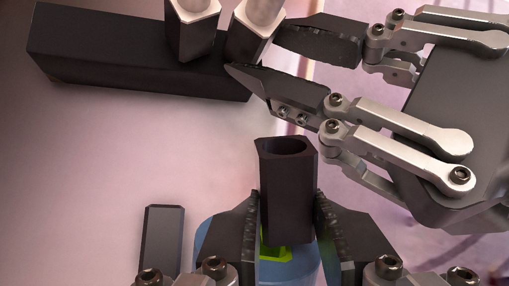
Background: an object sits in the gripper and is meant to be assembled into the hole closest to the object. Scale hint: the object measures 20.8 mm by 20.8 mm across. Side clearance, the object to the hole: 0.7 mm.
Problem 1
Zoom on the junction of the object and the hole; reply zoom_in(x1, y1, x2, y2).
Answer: zoom_in(150, 100, 330, 280)
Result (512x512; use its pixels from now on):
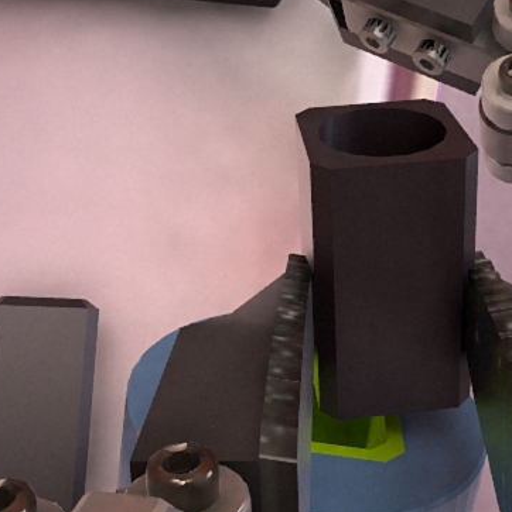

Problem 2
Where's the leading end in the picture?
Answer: x=383, y=377

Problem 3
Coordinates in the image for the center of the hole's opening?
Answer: x=308, y=395

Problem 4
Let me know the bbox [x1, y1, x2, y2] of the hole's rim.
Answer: [226, 347, 388, 452]

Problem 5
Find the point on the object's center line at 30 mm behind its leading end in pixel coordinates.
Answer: x=382, y=191

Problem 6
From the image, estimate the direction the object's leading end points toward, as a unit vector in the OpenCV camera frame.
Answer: [0.04, 0.93, 0.37]

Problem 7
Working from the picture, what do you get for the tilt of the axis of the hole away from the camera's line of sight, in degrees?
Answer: 58°

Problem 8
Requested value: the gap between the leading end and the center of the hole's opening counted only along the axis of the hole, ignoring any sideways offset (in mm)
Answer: 5 mm

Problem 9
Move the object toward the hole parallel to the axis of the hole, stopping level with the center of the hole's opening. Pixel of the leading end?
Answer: x=377, y=409

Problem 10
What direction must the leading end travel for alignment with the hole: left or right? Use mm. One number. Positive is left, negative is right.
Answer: +10

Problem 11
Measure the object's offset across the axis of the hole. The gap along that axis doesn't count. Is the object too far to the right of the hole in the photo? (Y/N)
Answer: Y

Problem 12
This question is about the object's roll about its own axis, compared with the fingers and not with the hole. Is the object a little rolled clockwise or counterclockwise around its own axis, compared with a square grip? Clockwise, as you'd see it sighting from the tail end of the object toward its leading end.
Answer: counterclockwise

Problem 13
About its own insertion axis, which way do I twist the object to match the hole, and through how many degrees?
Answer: Clockwise, through 8 degrees.

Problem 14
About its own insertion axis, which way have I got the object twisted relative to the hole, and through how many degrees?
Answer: Counterclockwise, through 8 degrees.

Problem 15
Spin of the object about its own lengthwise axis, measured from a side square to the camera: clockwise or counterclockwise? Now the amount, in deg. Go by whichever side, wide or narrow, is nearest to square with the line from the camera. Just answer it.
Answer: counterclockwise, 11°

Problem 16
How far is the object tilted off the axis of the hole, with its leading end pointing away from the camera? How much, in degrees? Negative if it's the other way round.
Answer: +8

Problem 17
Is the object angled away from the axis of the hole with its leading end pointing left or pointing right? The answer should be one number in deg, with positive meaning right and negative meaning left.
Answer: +9

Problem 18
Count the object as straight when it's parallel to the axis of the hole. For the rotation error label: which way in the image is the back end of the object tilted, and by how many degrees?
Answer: Left, 9°
